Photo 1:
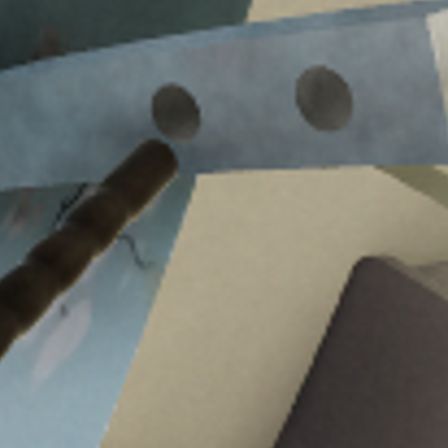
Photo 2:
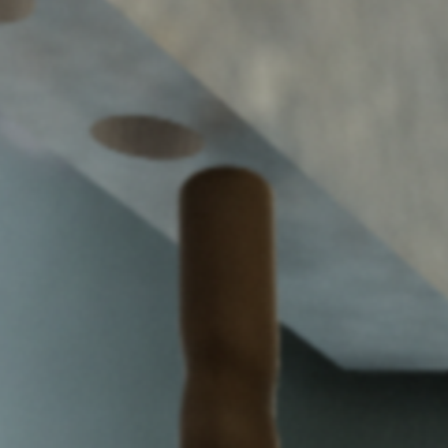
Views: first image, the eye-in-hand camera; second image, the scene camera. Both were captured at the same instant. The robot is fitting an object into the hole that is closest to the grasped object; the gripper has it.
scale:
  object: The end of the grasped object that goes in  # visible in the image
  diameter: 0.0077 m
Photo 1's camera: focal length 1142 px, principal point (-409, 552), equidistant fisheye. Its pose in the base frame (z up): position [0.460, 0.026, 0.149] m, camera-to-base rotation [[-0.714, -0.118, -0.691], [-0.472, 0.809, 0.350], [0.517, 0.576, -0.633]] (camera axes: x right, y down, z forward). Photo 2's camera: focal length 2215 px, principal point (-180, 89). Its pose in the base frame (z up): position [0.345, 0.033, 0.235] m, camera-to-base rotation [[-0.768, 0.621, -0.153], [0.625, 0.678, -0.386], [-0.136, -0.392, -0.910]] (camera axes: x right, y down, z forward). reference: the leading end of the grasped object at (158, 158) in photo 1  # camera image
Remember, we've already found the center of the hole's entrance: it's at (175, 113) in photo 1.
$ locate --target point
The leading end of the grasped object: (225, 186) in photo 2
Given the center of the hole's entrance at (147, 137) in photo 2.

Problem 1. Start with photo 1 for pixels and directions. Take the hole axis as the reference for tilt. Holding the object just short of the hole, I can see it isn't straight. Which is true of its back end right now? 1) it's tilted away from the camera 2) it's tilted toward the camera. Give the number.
2
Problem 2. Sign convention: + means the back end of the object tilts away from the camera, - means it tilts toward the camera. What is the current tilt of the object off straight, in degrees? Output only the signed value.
-5
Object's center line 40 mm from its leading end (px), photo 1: (38, 279)
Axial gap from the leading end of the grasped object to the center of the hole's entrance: 4 mm
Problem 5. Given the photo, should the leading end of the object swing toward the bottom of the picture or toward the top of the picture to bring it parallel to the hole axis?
Down
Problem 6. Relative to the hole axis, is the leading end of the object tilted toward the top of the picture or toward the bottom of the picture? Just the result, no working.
Up
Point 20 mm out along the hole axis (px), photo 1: (101, 141)
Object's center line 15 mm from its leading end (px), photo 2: (227, 347)
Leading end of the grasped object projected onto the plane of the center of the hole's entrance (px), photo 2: (230, 145)
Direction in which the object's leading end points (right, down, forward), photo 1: [0.71, -0.62, 0.34]
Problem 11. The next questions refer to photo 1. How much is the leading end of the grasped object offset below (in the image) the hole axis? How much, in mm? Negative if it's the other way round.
6
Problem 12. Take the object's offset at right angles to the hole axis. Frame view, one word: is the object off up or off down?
down
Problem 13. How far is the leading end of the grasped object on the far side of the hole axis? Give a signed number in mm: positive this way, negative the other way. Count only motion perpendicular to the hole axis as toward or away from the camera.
4
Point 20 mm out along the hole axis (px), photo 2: (116, 367)
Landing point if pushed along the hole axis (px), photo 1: (171, 153)
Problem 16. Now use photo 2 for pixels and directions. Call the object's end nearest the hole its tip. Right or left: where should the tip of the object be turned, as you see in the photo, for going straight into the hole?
right
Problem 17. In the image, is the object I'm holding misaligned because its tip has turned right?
No
